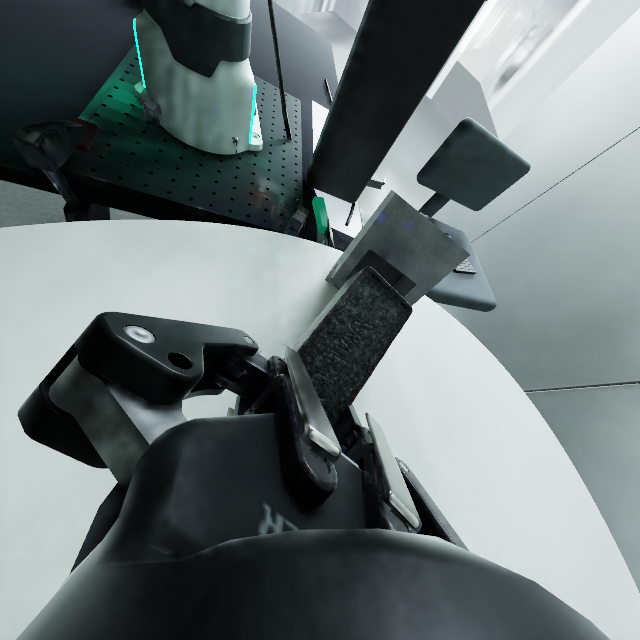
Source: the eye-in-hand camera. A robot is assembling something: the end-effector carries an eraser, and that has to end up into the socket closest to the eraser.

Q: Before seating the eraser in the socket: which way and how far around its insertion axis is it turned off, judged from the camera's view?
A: clockwise 5°
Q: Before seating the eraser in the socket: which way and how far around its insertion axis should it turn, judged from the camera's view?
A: counterclockwise 5°
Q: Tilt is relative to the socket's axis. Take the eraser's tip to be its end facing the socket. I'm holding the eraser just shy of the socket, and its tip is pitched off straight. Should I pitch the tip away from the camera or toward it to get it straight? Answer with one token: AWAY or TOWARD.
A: AWAY
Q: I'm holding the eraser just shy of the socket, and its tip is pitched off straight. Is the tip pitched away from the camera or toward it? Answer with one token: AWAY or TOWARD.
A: TOWARD
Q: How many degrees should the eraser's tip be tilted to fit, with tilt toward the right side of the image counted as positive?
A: -32°
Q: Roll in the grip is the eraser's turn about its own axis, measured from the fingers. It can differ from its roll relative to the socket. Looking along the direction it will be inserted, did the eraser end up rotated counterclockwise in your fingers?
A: No
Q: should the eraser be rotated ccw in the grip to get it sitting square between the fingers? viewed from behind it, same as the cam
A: yes
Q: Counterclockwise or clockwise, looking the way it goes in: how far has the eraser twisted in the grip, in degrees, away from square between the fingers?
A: clockwise, 3 degrees
